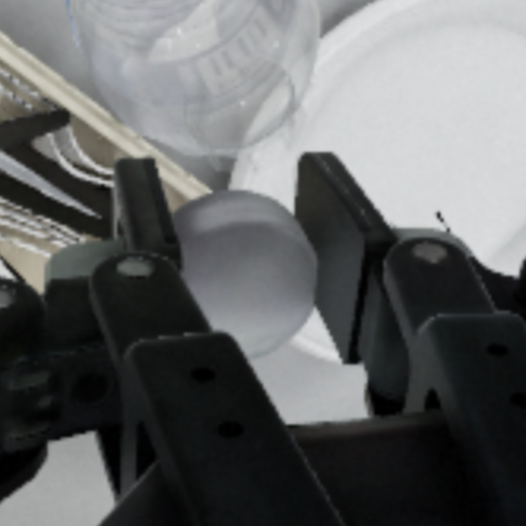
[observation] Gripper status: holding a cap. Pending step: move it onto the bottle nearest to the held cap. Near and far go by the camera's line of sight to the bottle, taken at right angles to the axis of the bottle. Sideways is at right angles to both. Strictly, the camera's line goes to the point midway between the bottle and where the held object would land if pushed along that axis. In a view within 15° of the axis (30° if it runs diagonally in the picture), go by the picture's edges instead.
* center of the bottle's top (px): (251, 128)
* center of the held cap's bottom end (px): (224, 260)
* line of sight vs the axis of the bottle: 34°
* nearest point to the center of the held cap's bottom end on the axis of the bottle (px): (302, 228)
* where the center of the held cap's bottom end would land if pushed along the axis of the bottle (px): (185, 156)
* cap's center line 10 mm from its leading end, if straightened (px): (238, 296)
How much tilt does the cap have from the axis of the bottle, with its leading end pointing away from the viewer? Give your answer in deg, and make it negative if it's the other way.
+7
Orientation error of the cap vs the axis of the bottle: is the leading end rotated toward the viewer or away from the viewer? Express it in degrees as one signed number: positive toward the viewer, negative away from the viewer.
-7
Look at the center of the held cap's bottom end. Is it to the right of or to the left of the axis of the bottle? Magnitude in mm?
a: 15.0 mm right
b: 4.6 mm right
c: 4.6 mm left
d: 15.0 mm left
d
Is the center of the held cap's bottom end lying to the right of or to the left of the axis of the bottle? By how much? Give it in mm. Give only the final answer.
left, 15.0 mm
